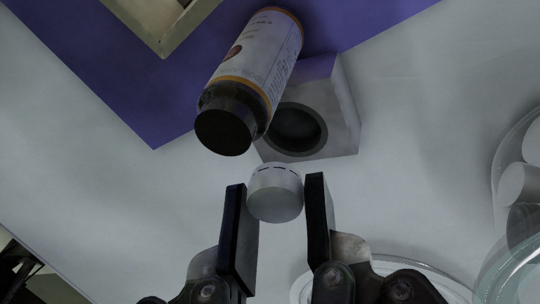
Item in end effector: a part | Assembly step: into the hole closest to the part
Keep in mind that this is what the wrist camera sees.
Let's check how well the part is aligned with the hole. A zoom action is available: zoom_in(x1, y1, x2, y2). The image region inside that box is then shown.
zoom_in(230, 90, 390, 250)
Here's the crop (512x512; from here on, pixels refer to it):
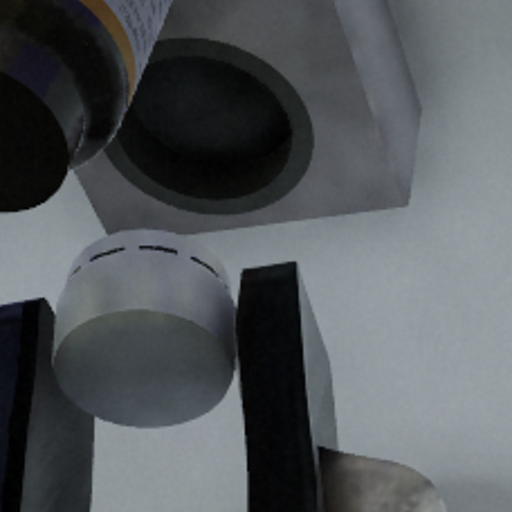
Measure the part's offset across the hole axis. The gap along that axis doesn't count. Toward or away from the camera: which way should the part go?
Toward the camera
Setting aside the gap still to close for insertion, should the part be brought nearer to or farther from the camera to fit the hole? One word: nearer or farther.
nearer
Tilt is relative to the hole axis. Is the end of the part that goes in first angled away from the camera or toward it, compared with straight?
away
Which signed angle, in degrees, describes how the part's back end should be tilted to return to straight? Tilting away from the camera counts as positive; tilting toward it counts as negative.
+3°
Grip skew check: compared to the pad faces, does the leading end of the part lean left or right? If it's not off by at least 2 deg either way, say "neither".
neither
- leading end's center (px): [148, 289]
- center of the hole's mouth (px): [201, 131]
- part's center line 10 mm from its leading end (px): [144, 350]
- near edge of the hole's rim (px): [224, 61]
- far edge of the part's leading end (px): [131, 343]
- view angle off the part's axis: 46 deg
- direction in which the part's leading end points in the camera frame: [0.06, -0.66, 0.74]
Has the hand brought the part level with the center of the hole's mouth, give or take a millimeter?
no
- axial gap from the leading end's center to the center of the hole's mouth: 28.6 mm
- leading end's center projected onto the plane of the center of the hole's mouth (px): [196, 144]
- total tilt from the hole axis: 11 deg
